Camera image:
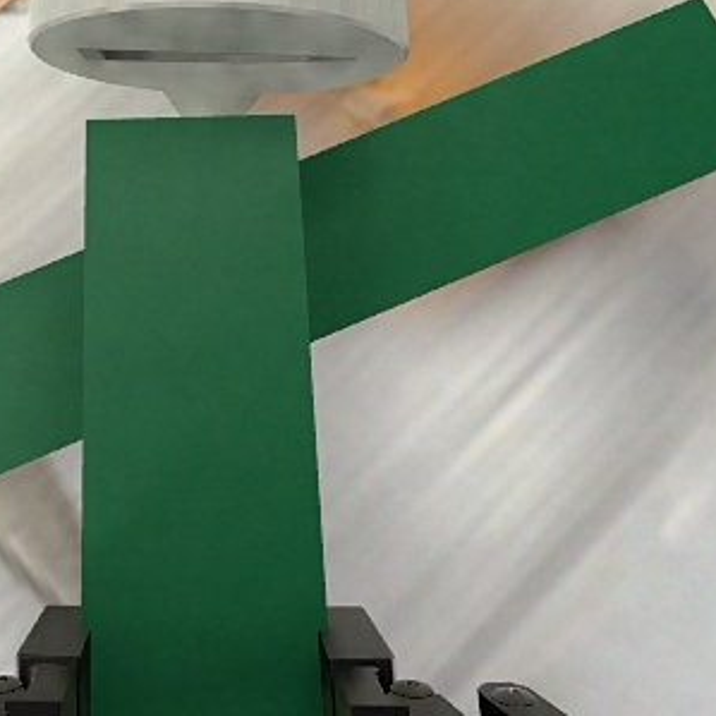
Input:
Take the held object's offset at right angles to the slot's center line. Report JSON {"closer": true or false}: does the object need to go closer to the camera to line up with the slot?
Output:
{"closer": true}
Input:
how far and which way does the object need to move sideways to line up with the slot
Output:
3.3 mm right
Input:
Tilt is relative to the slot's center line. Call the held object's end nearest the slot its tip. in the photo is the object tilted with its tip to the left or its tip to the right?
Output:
left
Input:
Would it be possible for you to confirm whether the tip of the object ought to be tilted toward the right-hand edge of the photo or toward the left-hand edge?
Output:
It ought to be tilted toward the right-hand edge.
